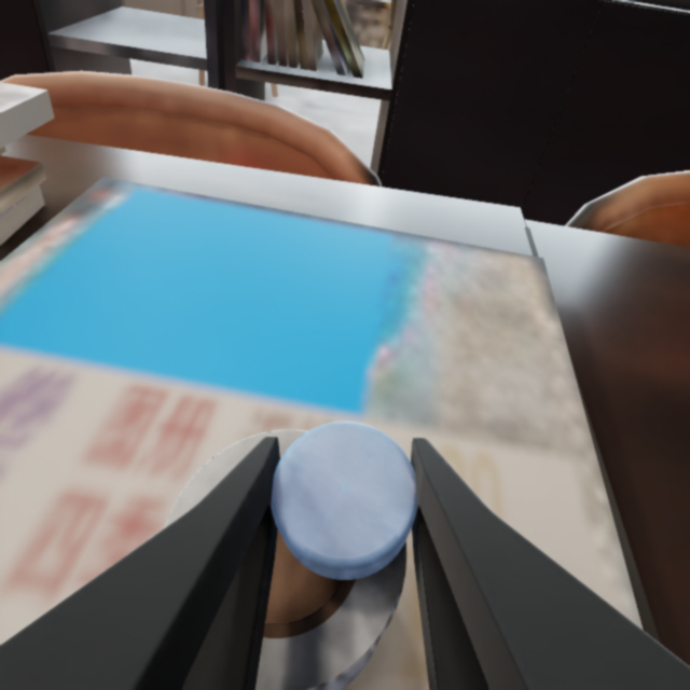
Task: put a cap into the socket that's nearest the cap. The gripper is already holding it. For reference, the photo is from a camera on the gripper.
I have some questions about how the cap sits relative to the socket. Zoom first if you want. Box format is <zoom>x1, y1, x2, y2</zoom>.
<zoom>160, 290, 560, 690</zoom>
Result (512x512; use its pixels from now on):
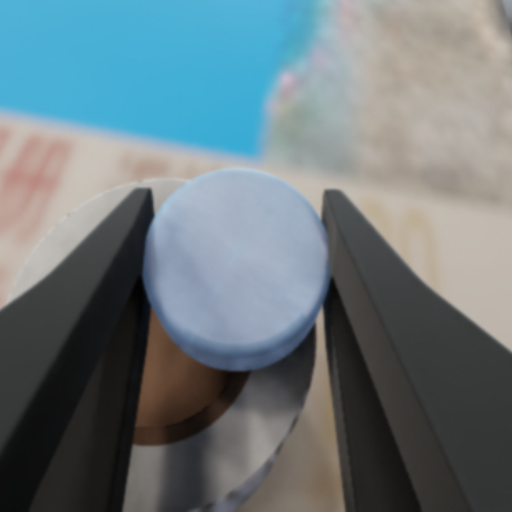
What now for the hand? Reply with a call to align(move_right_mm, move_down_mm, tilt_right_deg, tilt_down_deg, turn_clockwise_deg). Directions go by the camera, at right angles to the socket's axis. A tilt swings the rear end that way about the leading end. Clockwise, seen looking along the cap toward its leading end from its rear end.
align(-14.9, 7.5, -1, 1, 0)
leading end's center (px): x=237, y=278
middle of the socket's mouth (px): x=156, y=327
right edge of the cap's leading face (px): x=323, y=277
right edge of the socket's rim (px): x=243, y=327
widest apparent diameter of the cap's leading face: 175 px
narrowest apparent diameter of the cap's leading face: 171 px
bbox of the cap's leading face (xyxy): [152, 196, 322, 371]
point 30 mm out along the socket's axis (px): x=126, y=292
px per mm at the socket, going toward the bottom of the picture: 5.9
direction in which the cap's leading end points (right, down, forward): [0.01, 0.52, 0.85]
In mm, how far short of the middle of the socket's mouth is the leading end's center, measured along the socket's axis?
Hard to tell from nearly end-on: roughly 0 to 11 mm. A side view would help.
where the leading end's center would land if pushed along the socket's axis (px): x=238, y=284
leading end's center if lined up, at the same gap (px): x=152, y=322
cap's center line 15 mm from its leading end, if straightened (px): x=234, y=256
